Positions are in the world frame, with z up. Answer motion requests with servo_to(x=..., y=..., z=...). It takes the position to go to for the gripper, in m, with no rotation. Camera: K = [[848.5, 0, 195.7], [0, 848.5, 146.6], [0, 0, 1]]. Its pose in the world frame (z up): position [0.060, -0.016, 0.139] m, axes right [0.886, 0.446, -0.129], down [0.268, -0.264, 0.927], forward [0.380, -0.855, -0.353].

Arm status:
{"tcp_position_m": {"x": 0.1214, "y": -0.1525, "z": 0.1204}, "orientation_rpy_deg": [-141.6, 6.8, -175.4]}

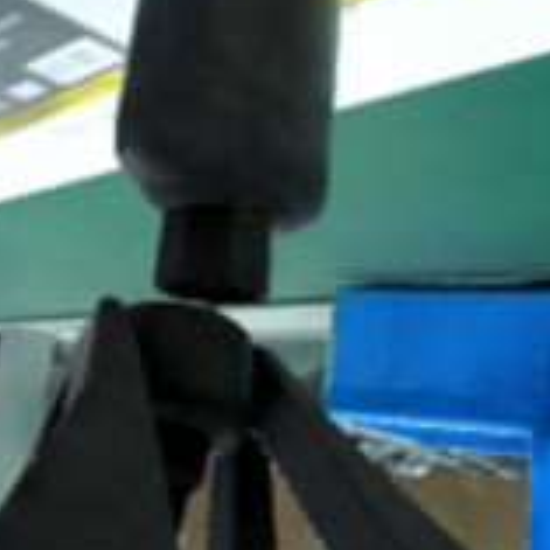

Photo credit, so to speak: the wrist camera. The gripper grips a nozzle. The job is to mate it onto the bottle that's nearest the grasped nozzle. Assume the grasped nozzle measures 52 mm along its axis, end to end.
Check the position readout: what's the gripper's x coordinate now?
0.1214 m

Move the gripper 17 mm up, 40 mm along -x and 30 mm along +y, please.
servo_to(x=0.0814, y=-0.1225, z=0.1374)
